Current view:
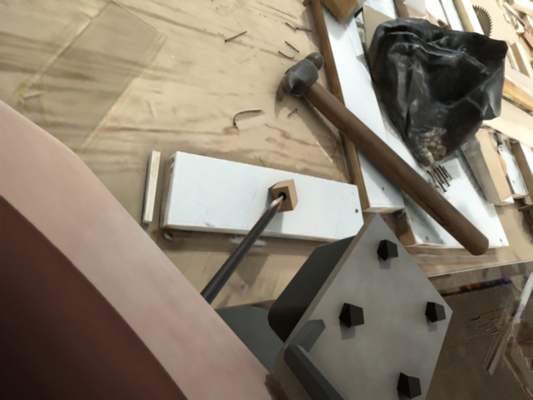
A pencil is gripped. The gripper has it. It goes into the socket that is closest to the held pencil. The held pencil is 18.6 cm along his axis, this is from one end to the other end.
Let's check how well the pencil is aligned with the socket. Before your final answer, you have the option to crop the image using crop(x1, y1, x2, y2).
crop(230, 130, 330, 230)
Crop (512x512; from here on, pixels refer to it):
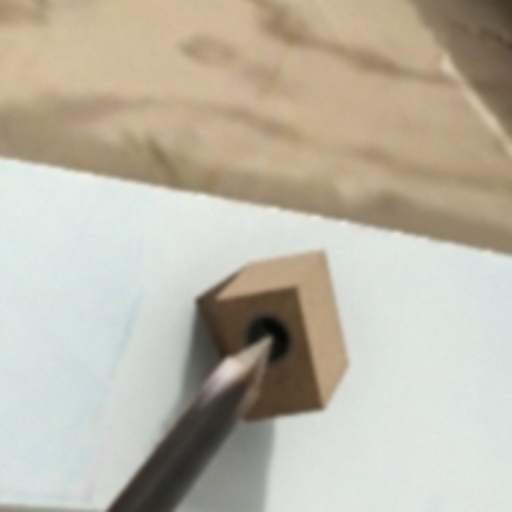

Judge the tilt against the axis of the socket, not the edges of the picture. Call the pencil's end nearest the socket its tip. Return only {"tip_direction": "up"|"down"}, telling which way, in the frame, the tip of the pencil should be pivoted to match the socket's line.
{"tip_direction": "down"}

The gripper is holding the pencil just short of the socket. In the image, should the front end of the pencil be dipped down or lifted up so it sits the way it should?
down

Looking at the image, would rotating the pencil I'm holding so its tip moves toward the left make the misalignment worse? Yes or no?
No

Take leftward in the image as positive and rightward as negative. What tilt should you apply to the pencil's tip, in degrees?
7.7°

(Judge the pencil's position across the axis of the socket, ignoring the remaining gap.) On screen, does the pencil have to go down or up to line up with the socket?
Down

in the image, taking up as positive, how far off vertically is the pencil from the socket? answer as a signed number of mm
+2 mm
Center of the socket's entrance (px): (267, 339)
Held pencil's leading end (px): (269, 339)
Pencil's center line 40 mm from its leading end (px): (173, 464)
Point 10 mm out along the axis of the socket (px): (255, 355)
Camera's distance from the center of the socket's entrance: 26.4 cm
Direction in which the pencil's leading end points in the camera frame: [0.36, -0.42, 0.83]
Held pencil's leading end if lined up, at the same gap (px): (256, 353)
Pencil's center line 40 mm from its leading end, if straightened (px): (211, 417)
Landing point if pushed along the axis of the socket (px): (280, 325)
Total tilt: 13.0 deg
